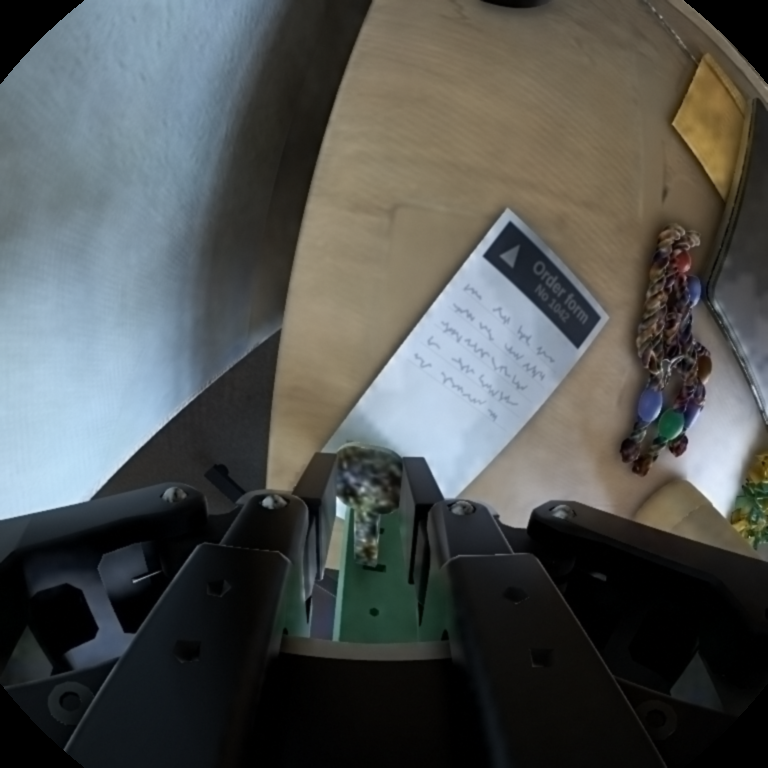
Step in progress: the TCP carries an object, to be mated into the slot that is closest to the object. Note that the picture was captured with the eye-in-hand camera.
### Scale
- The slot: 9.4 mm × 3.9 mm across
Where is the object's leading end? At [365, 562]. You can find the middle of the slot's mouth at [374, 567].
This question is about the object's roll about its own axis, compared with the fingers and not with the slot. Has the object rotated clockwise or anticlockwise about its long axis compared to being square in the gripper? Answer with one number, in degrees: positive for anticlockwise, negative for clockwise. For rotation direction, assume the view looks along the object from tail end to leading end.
-14
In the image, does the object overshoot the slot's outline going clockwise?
Yes.
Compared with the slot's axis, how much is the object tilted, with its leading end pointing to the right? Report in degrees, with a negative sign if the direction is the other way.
11
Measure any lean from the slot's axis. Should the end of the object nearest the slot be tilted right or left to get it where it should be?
left
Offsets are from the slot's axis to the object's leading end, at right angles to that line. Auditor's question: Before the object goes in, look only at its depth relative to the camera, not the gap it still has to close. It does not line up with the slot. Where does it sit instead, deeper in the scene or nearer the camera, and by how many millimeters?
Nearer the camera, 1 mm
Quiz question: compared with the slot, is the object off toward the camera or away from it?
Toward it
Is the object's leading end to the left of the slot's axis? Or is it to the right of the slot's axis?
Left
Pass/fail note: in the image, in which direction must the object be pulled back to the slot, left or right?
Right
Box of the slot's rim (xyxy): [362, 561, 386, 572]
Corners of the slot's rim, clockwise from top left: [362, 561], [385, 565], [386, 572], [362, 569]
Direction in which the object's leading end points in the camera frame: [-0.06, 0.93, 0.35]
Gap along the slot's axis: 3 mm
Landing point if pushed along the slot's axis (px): [364, 566]
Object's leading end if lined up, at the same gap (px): [375, 563]
